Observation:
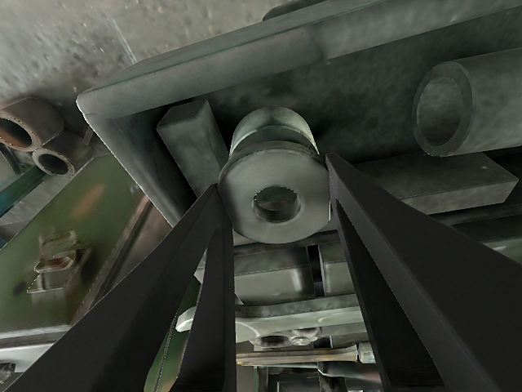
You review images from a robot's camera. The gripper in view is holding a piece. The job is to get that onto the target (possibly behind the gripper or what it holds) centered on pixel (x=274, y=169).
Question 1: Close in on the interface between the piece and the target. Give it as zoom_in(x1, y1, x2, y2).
zoom_in(190, 70, 390, 270)
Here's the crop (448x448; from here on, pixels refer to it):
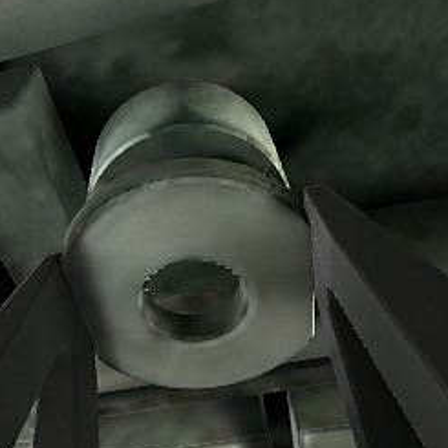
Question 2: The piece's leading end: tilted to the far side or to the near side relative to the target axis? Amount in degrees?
far side, 3 degrees
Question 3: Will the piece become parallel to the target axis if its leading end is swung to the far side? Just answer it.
no
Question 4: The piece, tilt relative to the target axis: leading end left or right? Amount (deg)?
right, 1 degree
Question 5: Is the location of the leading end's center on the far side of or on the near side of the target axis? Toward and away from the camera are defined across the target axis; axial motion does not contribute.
far side
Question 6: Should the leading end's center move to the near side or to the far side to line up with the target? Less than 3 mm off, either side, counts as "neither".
neither
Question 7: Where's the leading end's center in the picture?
[191, 276]
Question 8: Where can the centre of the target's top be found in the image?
[188, 223]
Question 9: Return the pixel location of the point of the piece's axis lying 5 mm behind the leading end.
[192, 295]
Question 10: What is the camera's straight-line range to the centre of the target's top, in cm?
9.7 cm
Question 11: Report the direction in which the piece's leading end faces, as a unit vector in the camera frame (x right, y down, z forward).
[0.02, -0.64, 0.77]
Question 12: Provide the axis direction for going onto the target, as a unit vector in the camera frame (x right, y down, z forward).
[-0.01, -0.67, 0.74]
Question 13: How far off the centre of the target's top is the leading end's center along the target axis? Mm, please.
14 mm
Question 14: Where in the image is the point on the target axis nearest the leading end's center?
[192, 268]
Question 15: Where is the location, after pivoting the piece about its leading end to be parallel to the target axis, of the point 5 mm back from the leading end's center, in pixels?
[193, 296]
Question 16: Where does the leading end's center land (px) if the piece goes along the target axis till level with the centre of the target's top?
[187, 231]
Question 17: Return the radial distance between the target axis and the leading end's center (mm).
2 mm
